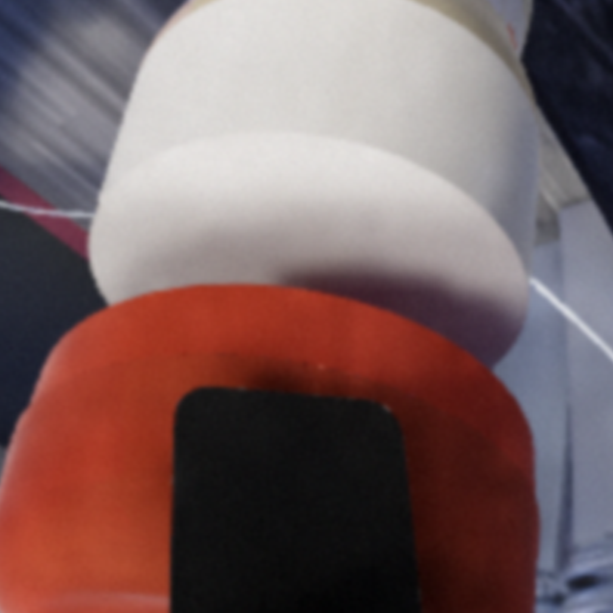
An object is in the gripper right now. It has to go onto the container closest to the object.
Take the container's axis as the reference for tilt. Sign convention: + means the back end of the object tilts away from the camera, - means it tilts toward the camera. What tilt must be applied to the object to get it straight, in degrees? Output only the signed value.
+4
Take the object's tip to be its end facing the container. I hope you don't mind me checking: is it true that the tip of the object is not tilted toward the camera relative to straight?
Yes
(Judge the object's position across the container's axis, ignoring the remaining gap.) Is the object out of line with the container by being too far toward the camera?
No
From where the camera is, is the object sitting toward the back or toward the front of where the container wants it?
back
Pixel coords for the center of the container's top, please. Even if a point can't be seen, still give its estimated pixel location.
[304, 297]
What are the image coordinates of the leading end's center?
[282, 448]
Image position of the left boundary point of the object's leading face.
[42, 406]
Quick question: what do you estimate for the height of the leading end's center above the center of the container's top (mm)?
20
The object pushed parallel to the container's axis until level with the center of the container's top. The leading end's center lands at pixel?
[303, 333]
